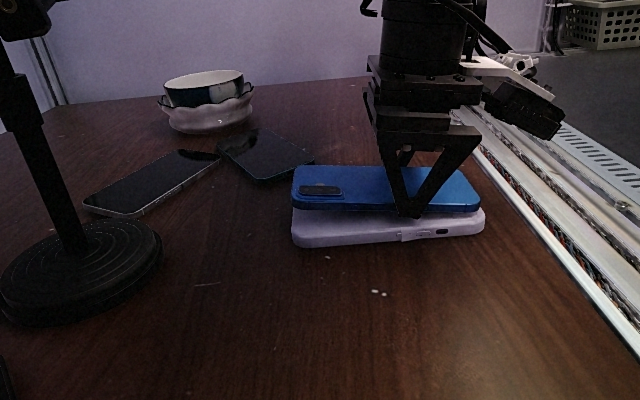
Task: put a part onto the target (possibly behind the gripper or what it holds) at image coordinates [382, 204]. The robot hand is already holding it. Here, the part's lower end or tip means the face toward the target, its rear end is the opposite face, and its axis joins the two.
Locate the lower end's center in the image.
x=381, y=191

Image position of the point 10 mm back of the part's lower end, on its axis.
x=382, y=180

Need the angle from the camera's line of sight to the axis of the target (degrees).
60°

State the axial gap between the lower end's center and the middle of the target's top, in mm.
10.3 mm

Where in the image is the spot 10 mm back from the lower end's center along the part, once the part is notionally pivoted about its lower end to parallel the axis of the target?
x=380, y=180

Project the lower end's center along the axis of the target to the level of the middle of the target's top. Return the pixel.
x=381, y=202

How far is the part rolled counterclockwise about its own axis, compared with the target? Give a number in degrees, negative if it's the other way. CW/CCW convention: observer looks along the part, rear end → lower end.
-1

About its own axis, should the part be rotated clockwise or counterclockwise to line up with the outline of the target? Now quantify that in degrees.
Counterclockwise, 1°

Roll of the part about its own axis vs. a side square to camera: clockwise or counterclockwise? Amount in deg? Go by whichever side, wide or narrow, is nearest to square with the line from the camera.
Counterclockwise, 9°

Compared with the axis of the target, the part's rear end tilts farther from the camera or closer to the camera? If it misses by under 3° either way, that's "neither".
neither

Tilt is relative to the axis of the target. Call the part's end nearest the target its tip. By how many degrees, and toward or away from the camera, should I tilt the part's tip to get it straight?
2 degrees, away from the camera.

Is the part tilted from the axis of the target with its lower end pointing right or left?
Left

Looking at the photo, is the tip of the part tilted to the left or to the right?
To the left.

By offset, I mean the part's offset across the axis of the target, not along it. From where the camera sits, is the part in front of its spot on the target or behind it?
behind

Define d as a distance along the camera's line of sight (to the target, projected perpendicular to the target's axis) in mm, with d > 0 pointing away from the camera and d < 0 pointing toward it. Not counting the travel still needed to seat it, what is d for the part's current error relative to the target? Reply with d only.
5.1
